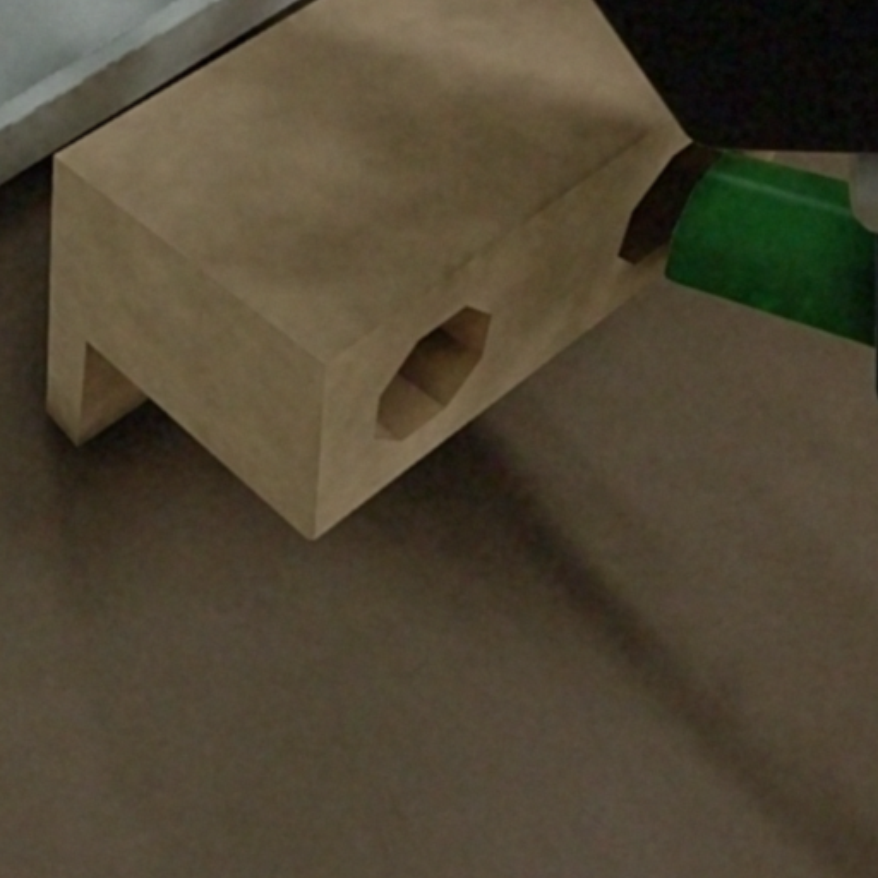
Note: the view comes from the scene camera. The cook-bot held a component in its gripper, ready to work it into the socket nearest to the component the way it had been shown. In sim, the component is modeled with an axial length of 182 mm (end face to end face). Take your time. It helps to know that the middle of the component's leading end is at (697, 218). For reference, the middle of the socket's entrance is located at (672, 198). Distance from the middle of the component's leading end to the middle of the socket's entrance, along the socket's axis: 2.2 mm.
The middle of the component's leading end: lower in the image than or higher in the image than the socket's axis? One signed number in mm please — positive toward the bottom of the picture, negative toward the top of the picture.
0.5
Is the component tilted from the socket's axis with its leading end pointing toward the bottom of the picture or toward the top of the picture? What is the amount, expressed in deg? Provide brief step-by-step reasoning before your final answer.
Leading end at (697, 218)
10 mm back along its center line: (796, 247)
If it were straight, that would be at (783, 265)
The difference has a component of 22.3 px toward the top of the picture
At about 10.74 px/mm, that's 22.3 / 10.74 = 2.1 mm
Its rear end leans asin(2.1 / 10) = 12° that way, so its leading end points toward the bottom of the picture
So: 12° down
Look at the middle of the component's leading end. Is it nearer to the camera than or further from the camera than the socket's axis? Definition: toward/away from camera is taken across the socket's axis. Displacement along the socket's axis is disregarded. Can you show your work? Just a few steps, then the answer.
Leading end at (697, 218), socket at (672, 198)
Gap along the axis ≈ 2.2 mm
Pushed straight in, it lands at (679, 209)
Its miss has a component of 12.0 px further from the camera
Scale that way ≈ 3.06 px/mm
Offset = 12.0 / 3.06 = 3.9 mm
So: Further
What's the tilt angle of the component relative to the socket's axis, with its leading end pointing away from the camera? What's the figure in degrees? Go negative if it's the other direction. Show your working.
If it were straight, the component would be seen about 73° from end-on
It's seen about 76° from end-on
Its rear end leans 76 - 73 = 3° further from the camera, so its leading end points nearer to the camera
So: -3
